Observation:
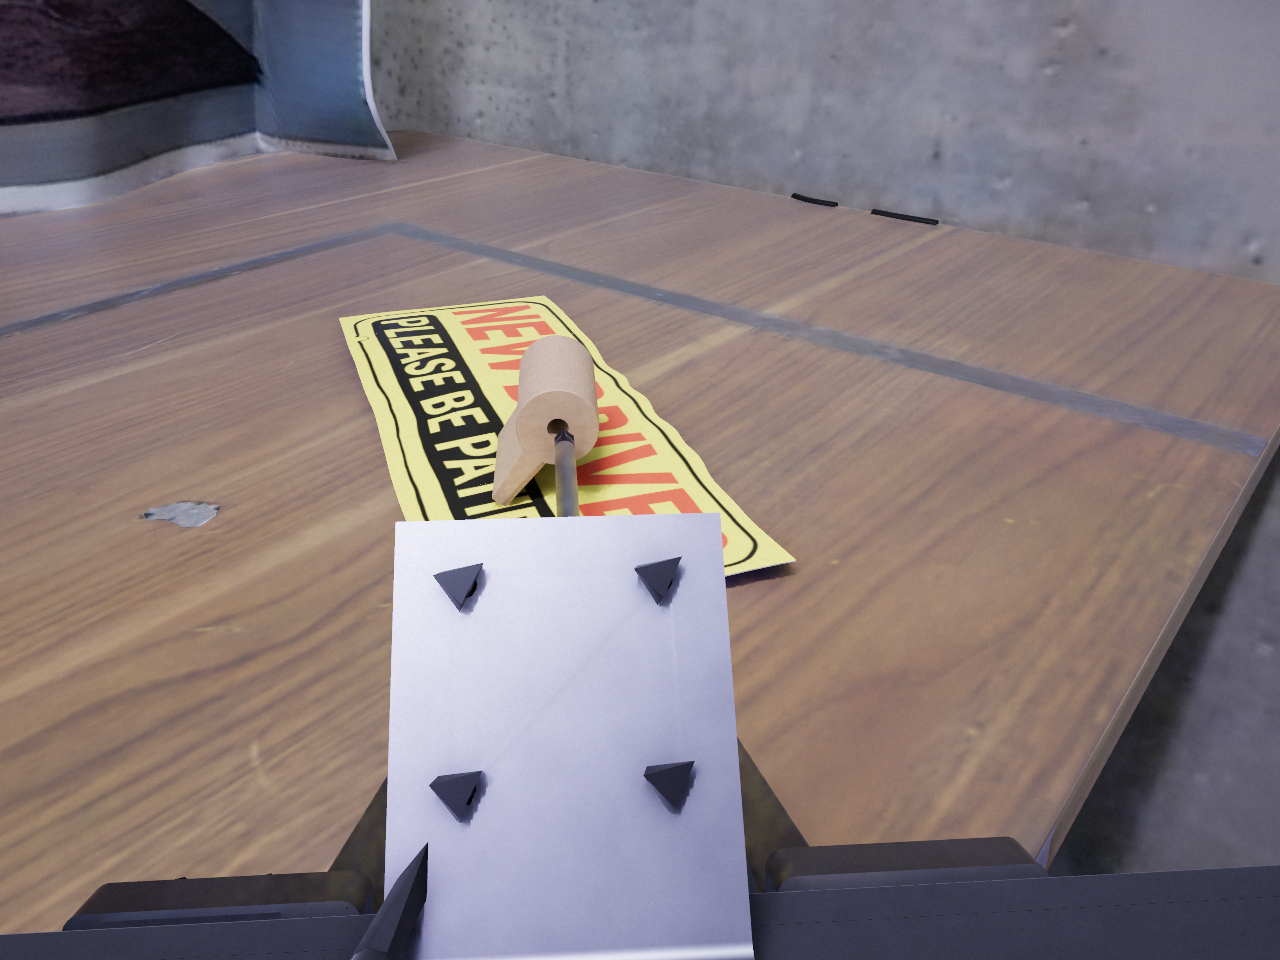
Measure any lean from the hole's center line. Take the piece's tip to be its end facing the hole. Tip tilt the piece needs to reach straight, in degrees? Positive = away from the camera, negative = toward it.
-3°
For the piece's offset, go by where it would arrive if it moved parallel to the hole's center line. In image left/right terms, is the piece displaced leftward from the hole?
No
